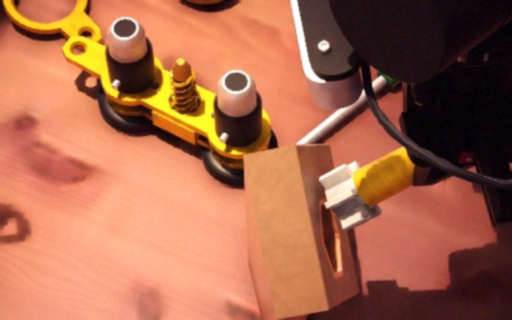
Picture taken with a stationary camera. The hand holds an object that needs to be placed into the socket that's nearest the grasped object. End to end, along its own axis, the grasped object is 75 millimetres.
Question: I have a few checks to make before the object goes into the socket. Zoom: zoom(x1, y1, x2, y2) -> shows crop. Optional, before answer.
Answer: zoom(240, 70, 460, 290)
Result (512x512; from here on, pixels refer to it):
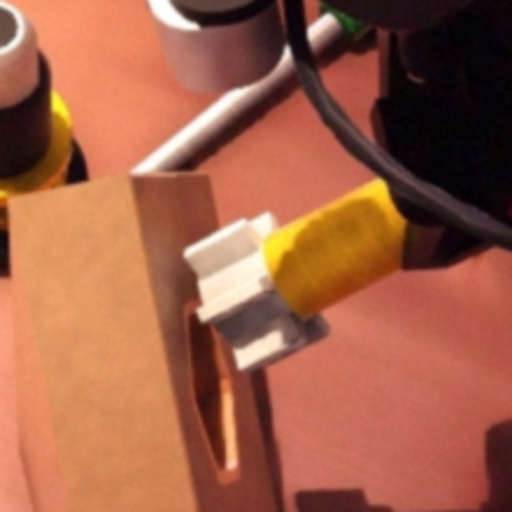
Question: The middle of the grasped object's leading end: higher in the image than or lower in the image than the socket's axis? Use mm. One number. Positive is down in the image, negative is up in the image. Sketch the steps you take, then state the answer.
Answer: Leading end at x=223, y=310, socket at x=212, y=391
Gap along the axis ≈ 7.6 mm
Pushed straight in, it lands at x=191, y=316
Its miss has a component of 77.4 px up in the image
Scale that way ≈ 4.44 px/mm
Offset = 77.4 / 4.44 = 17.4 mm
Answer: -17.4
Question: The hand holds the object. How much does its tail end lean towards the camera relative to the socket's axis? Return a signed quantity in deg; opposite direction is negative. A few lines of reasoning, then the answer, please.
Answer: If it were straight, the object would be seen about 79° from end-on
It's seen about 67° from end-on
Its tail end leans 79 - 67 = 12° towards the camera, so its leading end points away from the camera
Answer: 12
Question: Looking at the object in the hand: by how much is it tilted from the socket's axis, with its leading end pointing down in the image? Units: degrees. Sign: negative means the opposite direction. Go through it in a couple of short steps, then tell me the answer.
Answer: Leading end at x=223, y=310
30 mm back along its center line: x=335, y=252
If it were straight, that would be at x=353, y=284
The difference has a component of 34.9 px up in the image
At about 4.53 px/mm, that's 34.9 / 4.53 = 7.7 mm
Its tail end leans asin(7.7 / 30) = 15° that way, so its leading end points down in the image
Answer: 15
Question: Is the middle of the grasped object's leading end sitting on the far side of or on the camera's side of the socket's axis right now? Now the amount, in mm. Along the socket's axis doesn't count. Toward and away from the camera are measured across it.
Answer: Can't tell exactly from this view: somewhere between 12.0 mm to the camera's side and 1.0 mm to the camera's side. A closer look or another angle would help.
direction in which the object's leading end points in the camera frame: [-0.79, 0.44, 0.42]
